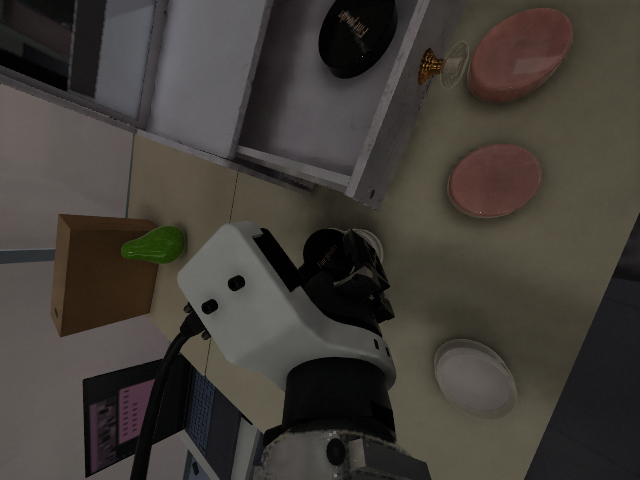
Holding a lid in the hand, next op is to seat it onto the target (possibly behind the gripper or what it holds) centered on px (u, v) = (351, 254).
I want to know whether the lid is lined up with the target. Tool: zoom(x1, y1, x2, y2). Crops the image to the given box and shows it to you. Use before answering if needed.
zoom(260, 180, 380, 300)
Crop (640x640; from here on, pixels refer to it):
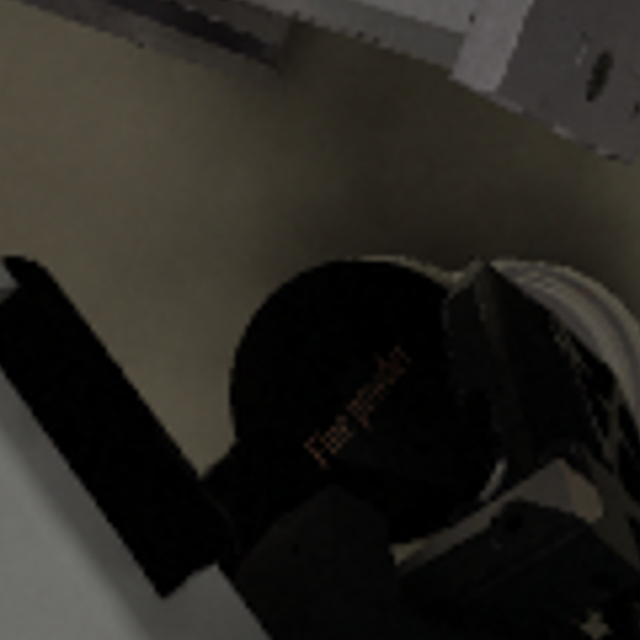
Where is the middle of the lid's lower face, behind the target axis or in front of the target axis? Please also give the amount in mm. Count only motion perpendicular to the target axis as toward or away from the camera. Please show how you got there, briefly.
Leading end at (380, 394), target at (489, 399)
Gap along the axis ≈ 6.2 mm
Pushed straight on, it lands at (393, 392)
Its miss has a component of 92.3 px away from the viewer
Scale that way ≈ 4.94 px/mm
Offset = 92.3 / 4.94 = 18.7 mm
Final answer: Behind, 18.7 mm
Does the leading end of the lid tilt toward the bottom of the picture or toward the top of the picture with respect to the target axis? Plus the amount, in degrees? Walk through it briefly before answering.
Leading end at (380, 394)
10 mm back along its center line: (363, 404)
If it were straight, that would be at (356, 398)
The difference has a component of 6.5 px toward the bottom of the picture
At about 5.61 px/mm, that's 6.5 / 5.61 = 1.2 mm
Its tail end leans asin(1.2 / 10) = 7° that way, so its leading end points toward the top of the picture
Final answer: Up, 7 degrees
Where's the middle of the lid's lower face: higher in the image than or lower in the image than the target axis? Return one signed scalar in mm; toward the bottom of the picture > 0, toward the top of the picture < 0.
-4.8
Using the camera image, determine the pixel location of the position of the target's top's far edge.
(373, 421)
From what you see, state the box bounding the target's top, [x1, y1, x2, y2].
[371, 268, 621, 529]
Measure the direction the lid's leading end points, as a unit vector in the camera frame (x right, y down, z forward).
[0.36, -0.10, 0.93]
